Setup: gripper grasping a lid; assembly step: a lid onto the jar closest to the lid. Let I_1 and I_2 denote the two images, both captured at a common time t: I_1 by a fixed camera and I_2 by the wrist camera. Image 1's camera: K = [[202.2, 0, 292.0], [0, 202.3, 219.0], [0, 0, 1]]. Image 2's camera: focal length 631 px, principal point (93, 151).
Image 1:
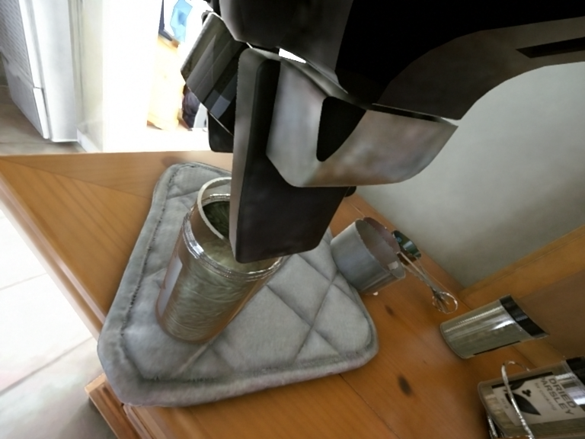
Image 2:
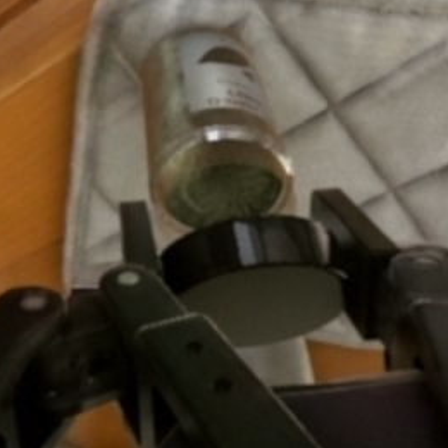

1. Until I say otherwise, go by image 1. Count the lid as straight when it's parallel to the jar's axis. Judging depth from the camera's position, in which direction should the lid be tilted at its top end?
Toward the camera's position
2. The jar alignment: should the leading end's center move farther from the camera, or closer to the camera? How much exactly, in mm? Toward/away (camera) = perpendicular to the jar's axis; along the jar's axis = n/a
farther, 5.5 mm
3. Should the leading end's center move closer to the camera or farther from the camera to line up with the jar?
farther
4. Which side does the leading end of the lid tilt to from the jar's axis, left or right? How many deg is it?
left, 11 degrees
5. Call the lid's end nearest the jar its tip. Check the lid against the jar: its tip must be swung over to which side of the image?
Right
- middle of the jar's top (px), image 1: (252, 211)
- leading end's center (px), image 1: (262, 136)
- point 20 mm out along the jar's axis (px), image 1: (276, 170)
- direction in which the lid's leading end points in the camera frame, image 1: [-0.68, 0.66, 0.34]
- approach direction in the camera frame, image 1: [-0.52, 0.66, 0.55]
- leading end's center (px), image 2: (243, 264)
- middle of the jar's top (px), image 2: (226, 215)
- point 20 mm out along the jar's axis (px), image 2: (237, 266)
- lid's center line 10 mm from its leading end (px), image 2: (252, 302)
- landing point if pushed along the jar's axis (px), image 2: (226, 188)
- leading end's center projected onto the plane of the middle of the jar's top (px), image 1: (227, 208)
